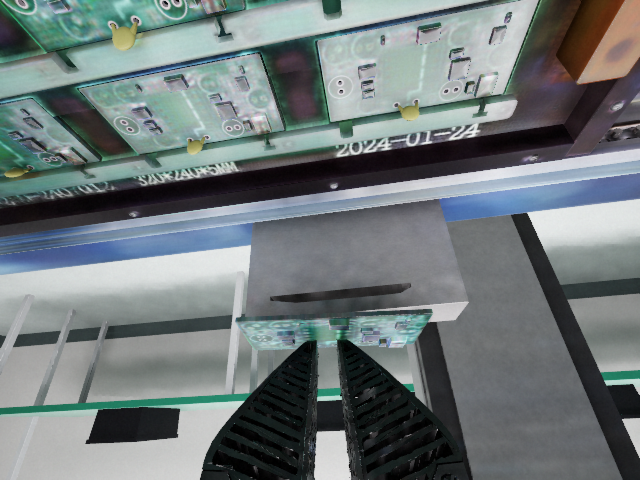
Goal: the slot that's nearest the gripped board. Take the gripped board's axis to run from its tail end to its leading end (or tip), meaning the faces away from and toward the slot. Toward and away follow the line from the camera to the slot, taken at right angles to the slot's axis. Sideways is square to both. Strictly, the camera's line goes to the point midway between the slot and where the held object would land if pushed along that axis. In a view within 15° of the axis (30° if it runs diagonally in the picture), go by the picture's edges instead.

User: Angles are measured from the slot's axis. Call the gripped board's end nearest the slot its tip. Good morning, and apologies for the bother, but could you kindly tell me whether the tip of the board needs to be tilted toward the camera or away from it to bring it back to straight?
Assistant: Away

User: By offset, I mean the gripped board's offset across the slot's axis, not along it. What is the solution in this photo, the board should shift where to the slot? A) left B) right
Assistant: B

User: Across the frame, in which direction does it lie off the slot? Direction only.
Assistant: left

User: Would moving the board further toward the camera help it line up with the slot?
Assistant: No

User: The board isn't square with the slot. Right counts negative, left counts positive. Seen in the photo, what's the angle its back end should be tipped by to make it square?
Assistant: 9°
